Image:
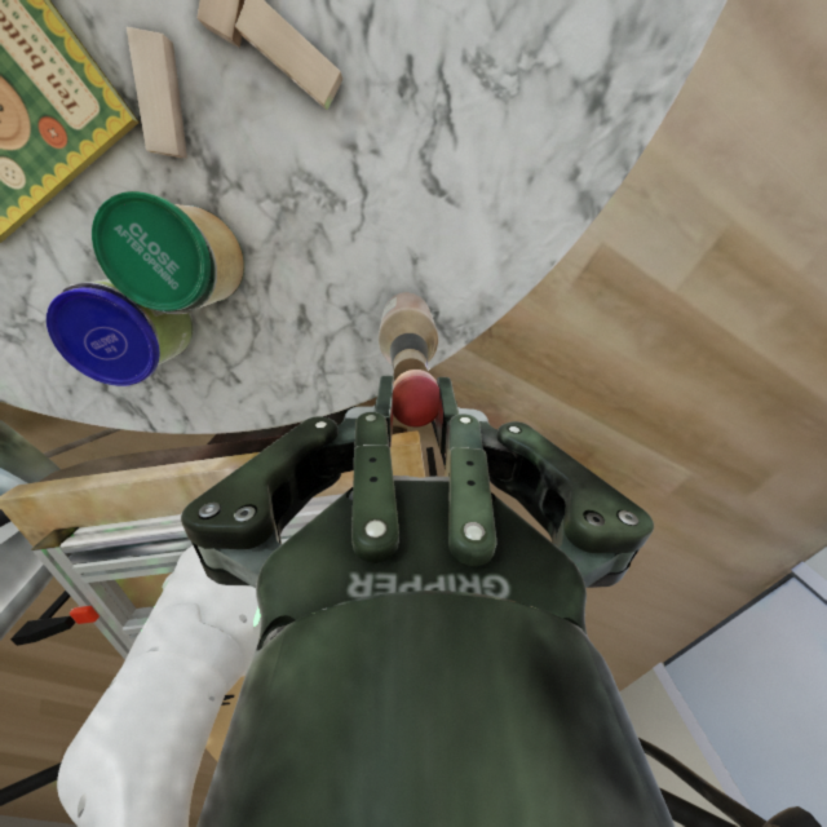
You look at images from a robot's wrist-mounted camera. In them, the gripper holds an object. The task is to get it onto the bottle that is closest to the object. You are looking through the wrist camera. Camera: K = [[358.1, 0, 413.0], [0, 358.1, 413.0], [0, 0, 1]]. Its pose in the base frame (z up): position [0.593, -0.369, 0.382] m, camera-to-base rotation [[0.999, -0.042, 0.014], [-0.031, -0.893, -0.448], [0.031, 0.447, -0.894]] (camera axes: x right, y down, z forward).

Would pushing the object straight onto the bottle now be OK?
Not yet. Tilt the object's tail end 9 deg away from the camera, pivoting on its leading end. Shift the object 2 mm left and 2 mm away from the camera. Then slide it straight on.
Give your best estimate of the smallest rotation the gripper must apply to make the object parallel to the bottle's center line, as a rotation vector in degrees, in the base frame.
[9, -1, 0]
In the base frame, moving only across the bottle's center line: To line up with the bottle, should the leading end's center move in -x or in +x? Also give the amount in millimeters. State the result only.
2 mm -x
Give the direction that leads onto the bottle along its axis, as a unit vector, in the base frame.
[0.00, 0.00, -1.00]
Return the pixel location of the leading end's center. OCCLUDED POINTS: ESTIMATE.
(415, 393)
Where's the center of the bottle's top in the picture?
(410, 374)
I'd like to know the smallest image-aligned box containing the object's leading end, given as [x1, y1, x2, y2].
[391, 369, 439, 416]
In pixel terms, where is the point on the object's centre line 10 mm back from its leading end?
(416, 398)
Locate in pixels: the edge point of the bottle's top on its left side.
(393, 376)
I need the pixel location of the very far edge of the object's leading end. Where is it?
(417, 416)
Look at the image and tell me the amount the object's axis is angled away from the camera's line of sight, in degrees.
14
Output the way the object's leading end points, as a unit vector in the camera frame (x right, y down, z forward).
[-0.04, -0.30, 0.95]
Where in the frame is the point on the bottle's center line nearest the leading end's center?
(412, 397)
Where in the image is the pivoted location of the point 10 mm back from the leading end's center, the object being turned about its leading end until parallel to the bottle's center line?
(415, 401)
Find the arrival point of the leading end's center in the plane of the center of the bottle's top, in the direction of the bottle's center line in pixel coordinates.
(413, 370)
